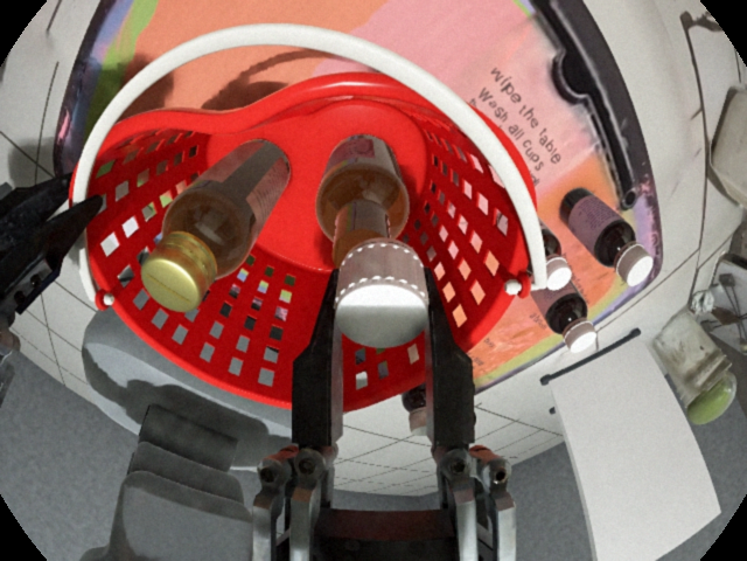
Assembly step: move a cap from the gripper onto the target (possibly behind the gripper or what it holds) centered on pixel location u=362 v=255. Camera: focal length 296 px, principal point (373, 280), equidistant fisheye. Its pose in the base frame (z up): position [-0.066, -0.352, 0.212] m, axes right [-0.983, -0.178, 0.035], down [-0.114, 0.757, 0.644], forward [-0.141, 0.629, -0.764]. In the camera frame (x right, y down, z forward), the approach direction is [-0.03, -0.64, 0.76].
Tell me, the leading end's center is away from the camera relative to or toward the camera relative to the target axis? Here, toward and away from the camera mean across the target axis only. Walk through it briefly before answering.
Leading end at (382, 271), target at (362, 255)
Gap along the axis ≈ 5.6 mm
Pushed straight on, it lands at (381, 262)
Its miss has a component of 7.6 px away from the camera
Scale that way ≈ 2.05 px/mm
Offset = 7.6 / 2.05 = 3.7 mm
Final answer: Away
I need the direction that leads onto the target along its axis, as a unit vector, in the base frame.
[0.00, 0.00, -1.00]
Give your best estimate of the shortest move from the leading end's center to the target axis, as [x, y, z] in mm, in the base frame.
[7.8, -2.1, 0.0]
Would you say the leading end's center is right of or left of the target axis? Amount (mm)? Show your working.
Leading end at (382, 271), target at (362, 255)
Gap along the axis ≈ 5.6 mm
Pushed straight on, it lands at (381, 262)
Its miss has a component of 18.2 px right
Scale that way ≈ 2.53 px/mm
Offset = 18.2 / 2.53 = 7.2 mm
Final answer: Right, 7.2 mm
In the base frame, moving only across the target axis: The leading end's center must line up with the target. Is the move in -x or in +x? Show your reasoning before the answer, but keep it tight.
Move right ≈ -7.2 mm, along [-0.98, -0.22, 0.00]
Move away from the camera ≈ -3.7 mm, along [-0.22, 0.98, 0.00]
x: -7.2 × -0.98 + -3.7 × -0.22 = 7.9 mm
Final answer: +x
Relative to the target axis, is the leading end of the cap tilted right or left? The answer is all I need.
Right
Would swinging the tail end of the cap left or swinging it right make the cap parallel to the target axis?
Right
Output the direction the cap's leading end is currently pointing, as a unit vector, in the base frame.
[-0.06, -0.01, -1.00]
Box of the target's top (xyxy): [332, 229, 392, 279]
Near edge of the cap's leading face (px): (381, 236)
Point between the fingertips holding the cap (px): (381, 268)
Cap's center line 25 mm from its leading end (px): (381, 319)
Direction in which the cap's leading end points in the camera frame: [0.03, -0.64, 0.77]
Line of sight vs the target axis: 35°
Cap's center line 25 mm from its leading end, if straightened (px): (386, 319)
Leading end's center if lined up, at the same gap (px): (362, 264)
